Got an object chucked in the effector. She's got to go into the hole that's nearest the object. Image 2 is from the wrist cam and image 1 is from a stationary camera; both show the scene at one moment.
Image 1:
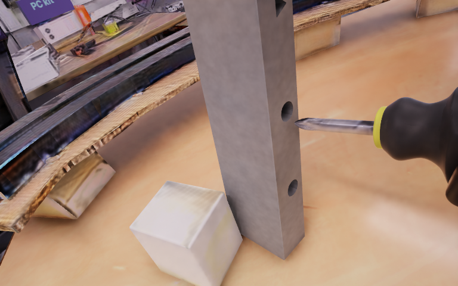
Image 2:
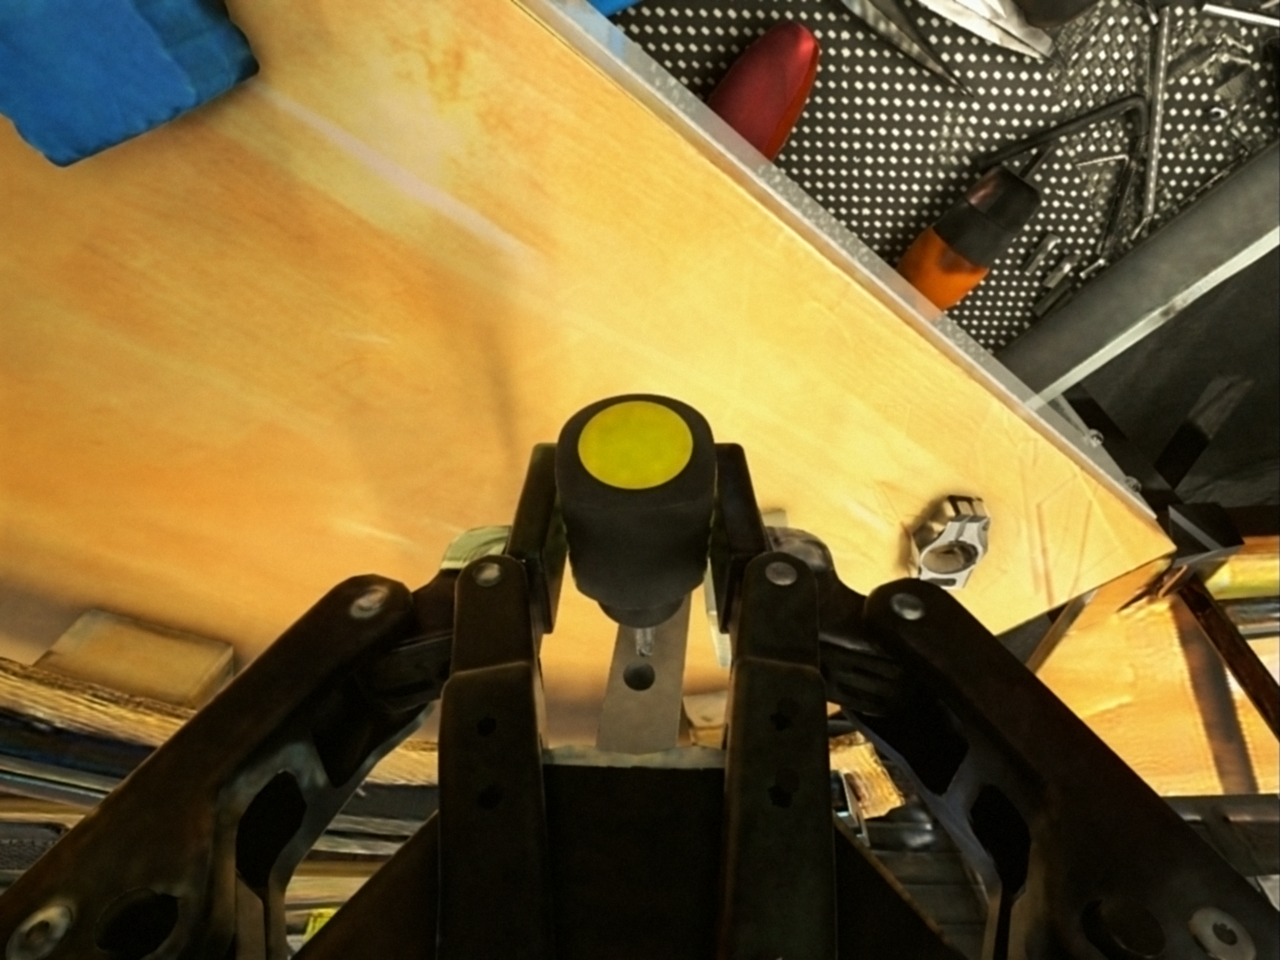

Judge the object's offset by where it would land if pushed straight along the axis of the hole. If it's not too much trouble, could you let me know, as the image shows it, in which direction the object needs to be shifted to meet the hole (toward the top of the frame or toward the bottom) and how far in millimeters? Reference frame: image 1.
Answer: Toward the top of the frame, 4.3 mm
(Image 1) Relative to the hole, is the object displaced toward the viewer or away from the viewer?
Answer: Away from the viewer
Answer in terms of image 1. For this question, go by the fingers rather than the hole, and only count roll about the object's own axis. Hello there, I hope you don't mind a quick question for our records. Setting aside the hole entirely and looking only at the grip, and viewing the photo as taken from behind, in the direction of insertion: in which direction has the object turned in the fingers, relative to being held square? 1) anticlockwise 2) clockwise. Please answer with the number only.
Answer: 2
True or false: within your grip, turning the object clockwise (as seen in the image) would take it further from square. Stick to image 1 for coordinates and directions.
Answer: True
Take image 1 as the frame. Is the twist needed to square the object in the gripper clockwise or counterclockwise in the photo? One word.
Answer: counterclockwise
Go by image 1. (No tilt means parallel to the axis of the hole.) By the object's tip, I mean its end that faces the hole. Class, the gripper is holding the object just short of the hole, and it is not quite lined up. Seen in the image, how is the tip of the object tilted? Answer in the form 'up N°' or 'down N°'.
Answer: down 8°
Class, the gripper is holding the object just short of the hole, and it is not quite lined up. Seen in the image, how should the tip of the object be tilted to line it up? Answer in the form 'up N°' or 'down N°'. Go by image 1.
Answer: up 8°
